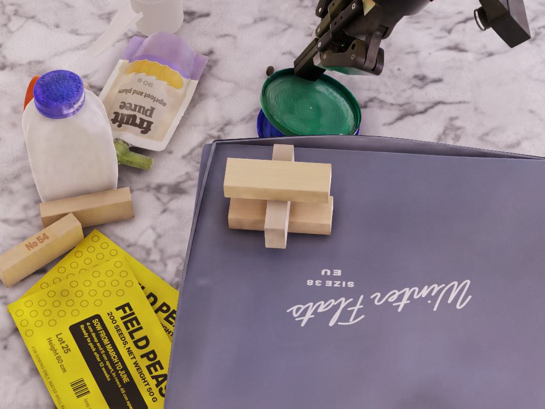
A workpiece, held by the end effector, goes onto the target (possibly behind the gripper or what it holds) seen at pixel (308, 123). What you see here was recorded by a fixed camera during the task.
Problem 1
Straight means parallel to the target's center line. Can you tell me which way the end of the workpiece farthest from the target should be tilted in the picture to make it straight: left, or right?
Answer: Left
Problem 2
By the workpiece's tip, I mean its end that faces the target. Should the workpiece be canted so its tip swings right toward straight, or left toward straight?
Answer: Right
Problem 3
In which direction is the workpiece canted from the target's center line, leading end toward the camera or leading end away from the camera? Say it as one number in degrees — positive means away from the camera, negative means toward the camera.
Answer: -8
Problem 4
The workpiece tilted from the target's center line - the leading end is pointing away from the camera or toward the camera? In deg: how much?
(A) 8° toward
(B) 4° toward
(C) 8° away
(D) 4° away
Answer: A
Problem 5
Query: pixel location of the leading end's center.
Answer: x=309, y=110
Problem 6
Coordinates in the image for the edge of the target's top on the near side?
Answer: x=308, y=165
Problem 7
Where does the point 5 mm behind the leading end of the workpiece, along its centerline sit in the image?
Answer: x=311, y=105
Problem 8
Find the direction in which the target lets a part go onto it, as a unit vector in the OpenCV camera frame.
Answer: [0.03, 0.57, 0.82]
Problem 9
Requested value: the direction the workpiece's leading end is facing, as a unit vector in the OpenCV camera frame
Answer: [-0.28, 0.65, 0.71]
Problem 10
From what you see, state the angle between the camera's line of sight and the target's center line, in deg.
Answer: 38
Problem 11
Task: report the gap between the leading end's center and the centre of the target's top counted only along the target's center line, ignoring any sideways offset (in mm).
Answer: 19.1
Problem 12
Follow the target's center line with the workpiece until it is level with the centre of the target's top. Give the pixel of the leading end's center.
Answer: x=309, y=123
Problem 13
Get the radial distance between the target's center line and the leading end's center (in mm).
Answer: 1.3
